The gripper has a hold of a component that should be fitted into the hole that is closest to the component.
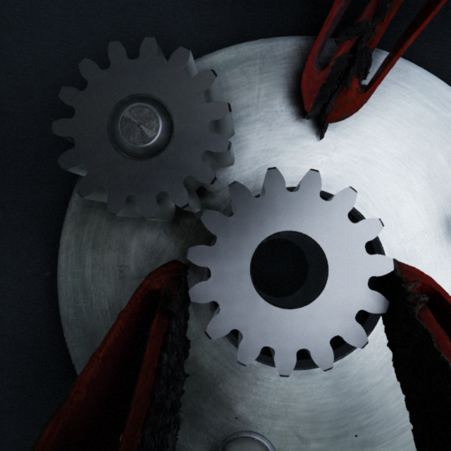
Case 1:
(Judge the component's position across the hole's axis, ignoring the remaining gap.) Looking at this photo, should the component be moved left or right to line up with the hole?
It should be moved right.

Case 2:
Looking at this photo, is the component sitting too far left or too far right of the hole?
It's sitting too far left.

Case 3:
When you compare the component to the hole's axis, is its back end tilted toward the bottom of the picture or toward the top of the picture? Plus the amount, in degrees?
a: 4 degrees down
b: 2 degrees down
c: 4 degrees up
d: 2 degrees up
c

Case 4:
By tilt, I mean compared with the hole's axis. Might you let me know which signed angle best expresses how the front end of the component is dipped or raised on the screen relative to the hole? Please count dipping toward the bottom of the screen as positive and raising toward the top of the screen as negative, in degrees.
+4°

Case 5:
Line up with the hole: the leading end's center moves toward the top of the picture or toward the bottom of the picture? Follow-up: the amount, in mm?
3.9 mm down

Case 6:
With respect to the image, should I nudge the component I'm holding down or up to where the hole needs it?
down

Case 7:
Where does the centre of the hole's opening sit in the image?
(295, 278)

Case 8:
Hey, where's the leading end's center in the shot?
(278, 267)

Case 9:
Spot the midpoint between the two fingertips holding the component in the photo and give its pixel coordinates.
(281, 286)

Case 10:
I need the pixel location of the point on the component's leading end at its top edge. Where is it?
(278, 186)

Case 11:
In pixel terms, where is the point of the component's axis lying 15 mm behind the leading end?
(284, 268)

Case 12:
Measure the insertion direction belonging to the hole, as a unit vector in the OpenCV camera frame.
[0.05, 0.01, 1.00]

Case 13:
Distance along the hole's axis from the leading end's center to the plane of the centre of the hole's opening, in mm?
Can't tell exactly when looking along the axis: about 8 to 22 mm. A look from the side would settle it.
